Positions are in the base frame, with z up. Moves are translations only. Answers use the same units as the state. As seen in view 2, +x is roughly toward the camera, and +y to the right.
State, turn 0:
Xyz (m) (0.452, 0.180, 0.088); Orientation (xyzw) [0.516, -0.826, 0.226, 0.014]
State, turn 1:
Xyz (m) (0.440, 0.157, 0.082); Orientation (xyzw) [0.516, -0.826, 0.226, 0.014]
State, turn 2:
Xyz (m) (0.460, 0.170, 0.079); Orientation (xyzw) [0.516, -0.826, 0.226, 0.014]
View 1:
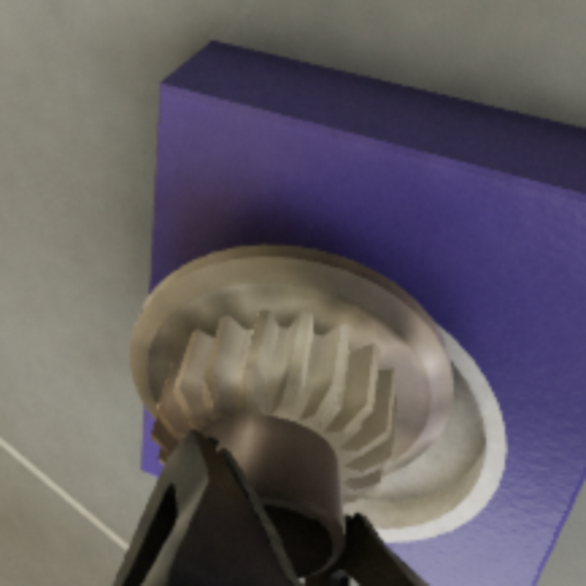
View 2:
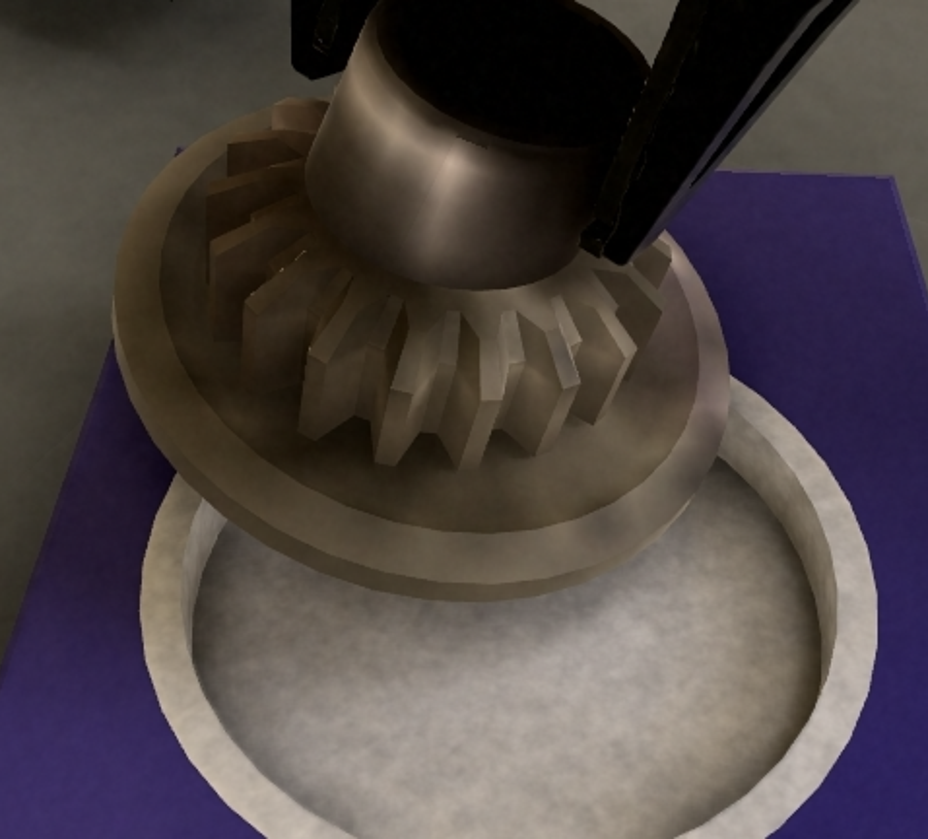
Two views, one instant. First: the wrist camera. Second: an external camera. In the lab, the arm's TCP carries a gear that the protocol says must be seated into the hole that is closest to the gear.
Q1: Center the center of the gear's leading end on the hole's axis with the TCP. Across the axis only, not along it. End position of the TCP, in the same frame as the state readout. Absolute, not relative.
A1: (0.485, 0.182, 0.079)

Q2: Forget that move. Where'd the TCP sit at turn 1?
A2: (0.440, 0.157, 0.082)

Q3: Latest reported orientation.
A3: [0.516, -0.826, 0.226, 0.014]
